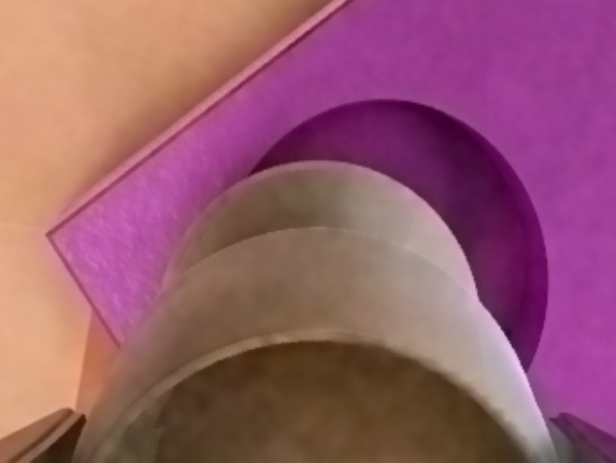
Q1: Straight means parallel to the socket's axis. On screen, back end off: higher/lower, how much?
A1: Lower, 12°
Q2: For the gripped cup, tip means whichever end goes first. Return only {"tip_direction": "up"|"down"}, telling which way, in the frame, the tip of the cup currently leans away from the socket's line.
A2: {"tip_direction": "up"}
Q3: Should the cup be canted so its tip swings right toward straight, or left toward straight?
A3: Left
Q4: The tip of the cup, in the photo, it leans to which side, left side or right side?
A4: right
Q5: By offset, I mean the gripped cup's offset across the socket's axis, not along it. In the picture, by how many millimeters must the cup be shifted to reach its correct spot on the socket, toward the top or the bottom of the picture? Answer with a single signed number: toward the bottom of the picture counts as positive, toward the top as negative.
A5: -2.7 mm
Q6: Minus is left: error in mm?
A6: -10.4 mm
